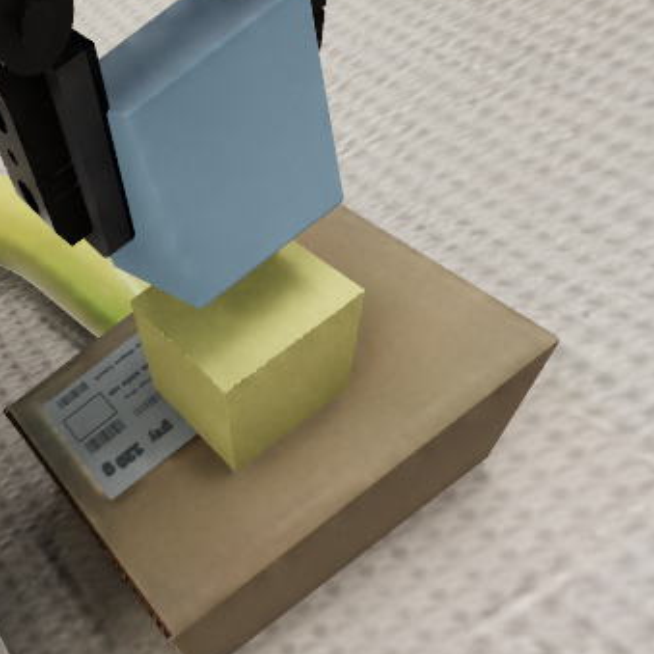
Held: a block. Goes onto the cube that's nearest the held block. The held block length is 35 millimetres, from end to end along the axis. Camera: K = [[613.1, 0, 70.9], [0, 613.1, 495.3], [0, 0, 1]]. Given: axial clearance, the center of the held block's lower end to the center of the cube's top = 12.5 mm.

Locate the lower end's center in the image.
(218, 237)

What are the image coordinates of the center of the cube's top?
(238, 295)

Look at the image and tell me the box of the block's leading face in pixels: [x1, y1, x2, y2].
[113, 177, 346, 312]

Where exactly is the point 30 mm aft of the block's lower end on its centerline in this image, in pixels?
(166, 82)

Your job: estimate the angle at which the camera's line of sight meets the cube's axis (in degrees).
42 degrees

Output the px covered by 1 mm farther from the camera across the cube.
3.6

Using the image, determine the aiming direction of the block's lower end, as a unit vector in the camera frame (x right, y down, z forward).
[0.45, 0.61, 0.66]

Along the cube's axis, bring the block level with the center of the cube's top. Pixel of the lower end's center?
(223, 281)

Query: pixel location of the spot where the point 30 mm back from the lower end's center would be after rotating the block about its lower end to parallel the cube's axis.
(201, 93)

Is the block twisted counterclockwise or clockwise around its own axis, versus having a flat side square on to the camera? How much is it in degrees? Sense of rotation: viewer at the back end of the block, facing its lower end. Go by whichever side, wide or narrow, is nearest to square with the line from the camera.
Counterclockwise, 28 degrees

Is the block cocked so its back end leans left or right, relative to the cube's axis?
Left

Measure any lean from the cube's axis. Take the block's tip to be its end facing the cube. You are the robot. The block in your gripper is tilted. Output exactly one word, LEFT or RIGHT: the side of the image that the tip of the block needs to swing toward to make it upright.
LEFT

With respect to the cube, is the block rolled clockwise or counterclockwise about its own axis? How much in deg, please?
Counterclockwise, 1 degree

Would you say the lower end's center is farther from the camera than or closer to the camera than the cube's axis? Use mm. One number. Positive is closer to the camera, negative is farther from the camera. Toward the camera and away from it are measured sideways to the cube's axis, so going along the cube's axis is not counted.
-5

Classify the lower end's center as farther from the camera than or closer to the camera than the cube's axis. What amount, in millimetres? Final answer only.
Farther, 5 mm

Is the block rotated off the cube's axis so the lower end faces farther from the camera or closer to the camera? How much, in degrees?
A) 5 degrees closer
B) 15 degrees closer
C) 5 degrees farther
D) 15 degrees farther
B

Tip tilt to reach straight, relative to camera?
15° away from the camera.
